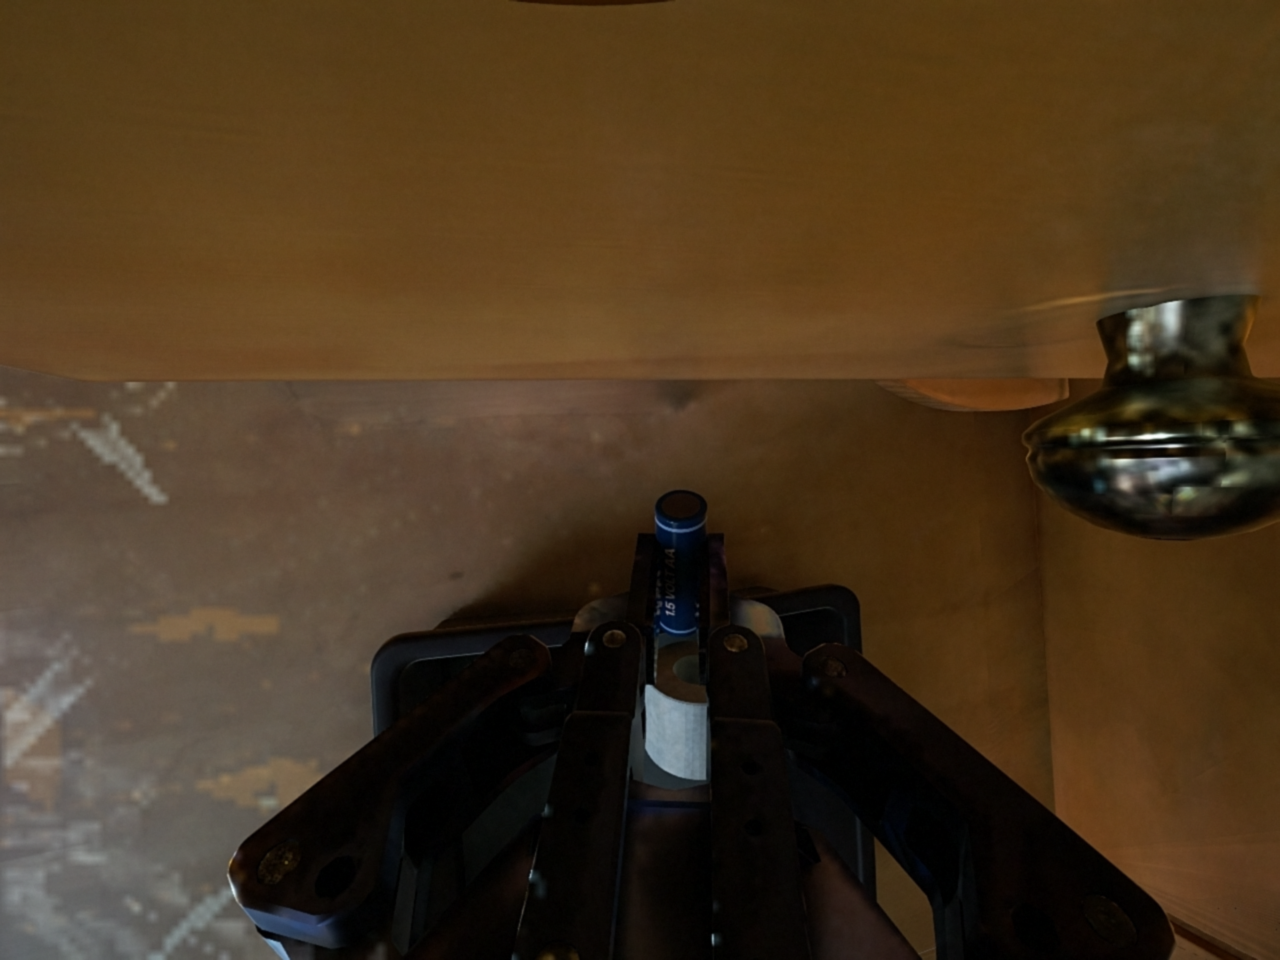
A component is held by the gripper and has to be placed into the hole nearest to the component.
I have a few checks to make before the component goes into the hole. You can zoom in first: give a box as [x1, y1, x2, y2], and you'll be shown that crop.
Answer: [590, 360, 930, 700]
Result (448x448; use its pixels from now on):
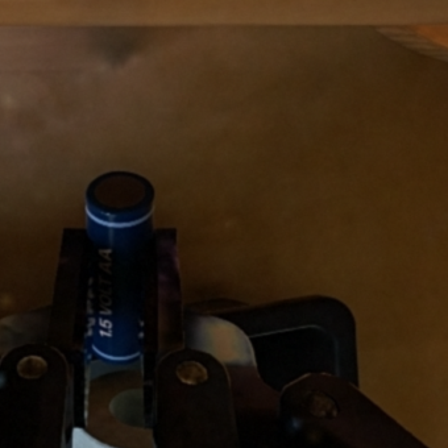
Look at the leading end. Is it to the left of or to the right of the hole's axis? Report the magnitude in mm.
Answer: 6 mm left
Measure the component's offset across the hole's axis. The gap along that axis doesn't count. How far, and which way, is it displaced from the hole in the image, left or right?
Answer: 6 mm left
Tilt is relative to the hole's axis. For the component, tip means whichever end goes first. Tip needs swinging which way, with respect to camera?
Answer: Toward the camera.
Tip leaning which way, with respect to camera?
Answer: Away from the camera.
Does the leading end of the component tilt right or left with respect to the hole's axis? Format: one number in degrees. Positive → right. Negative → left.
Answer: +1
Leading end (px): [118, 344]
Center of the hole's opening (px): [140, 407]
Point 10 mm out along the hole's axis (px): [141, 371]
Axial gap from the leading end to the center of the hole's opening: 17 mm
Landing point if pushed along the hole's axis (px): [117, 406]
